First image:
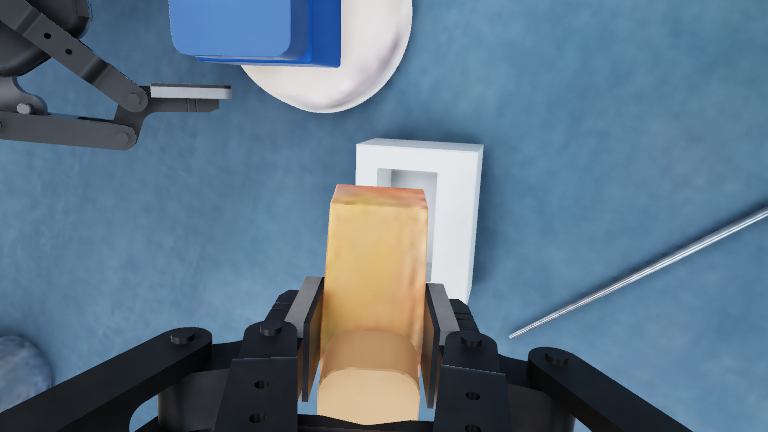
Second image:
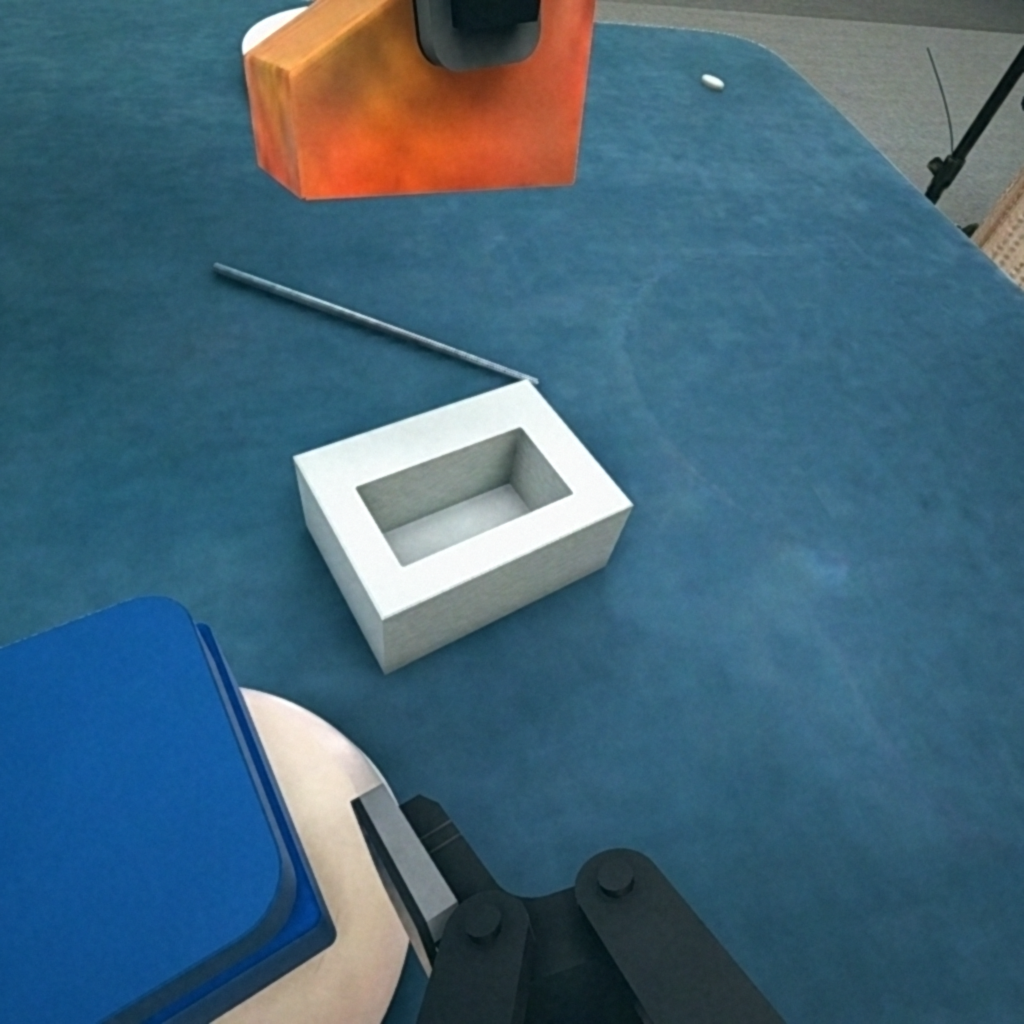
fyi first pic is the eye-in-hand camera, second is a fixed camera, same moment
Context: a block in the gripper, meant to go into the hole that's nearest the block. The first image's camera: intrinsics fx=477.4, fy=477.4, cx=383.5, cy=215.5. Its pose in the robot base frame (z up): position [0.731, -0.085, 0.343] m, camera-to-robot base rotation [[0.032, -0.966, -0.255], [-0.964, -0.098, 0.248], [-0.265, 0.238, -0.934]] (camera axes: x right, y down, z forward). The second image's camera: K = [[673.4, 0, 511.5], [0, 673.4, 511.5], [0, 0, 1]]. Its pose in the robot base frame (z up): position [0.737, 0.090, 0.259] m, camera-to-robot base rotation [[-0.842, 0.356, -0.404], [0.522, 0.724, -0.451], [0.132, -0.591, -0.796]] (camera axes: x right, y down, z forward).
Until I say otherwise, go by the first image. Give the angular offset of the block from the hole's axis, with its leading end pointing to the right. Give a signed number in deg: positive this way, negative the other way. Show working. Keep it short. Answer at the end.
Leading end at x=375, y=266
50 mm back along its center line: x=371, y=348
If it were straight, that would be at x=324, y=327
The difference has a component of 44.7 px to the right
At about 3.49 px/mm, that's 44.7 / 3.49 = 12.8 mm
Its back end leans asin(12.8 / 50) = 15° that way, so its leading end points to the left
Answer: -15

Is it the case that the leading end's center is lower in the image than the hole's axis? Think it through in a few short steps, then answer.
Leading end at x=375, y=266, hole at x=404, y=225
Gap along the axis ≈ 105.5 mm
Pushed straight in, it lands at x=427, y=204
Its miss has a component of 22.6 px toward the top of the picture
Scale that way ≈ 1.66 px/mm
Offset = 22.6 / 1.66 = 13.6 mm
Answer: no

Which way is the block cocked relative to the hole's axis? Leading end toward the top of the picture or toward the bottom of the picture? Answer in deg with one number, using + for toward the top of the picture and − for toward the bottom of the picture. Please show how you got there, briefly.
Leading end at x=375, y=266
50 mm back along its center line: x=371, y=348
If it were straight, that would be at x=324, y=327
The difference has a component of 17.9 px toward the bottom of the picture
At about 3.32 px/mm, that's 17.9 / 3.32 = 5.4 mm
Its back end leans asin(5.4 / 50) = 6° that way, so its leading end points toward the top of the picture
Answer: 6

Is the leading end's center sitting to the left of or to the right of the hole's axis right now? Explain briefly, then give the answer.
Leading end at x=375, y=266, hole at x=404, y=225
Gap along the axis ≈ 105.5 mm
Pushed straight in, it lands at x=427, y=204
Its miss has a component of 22.3 px to the right
Scale that way ≈ 1.68 px/mm
Offset = 22.3 / 1.68 = 13.3 mm
Answer: right

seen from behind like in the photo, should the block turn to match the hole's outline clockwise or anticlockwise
anticlockwise

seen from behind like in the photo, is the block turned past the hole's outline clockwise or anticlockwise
clockwise
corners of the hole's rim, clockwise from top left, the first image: x=377, y=167, x=437, y=172, x=430, y=282, x=374, y=274
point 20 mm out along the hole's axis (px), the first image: x=396, y=235
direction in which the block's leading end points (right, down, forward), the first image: [0.01, -0.35, 0.94]
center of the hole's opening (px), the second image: x=467, y=490
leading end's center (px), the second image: x=420, y=174
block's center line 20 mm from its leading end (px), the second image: x=419, y=65
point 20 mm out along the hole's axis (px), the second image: x=471, y=452
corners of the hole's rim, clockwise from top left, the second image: x=354, y=487, x=521, y=426, x=574, y=493, x=401, y=567
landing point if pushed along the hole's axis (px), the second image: x=413, y=478

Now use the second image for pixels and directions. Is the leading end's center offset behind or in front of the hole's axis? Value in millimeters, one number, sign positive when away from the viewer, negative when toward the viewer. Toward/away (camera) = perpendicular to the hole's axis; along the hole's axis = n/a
3.6
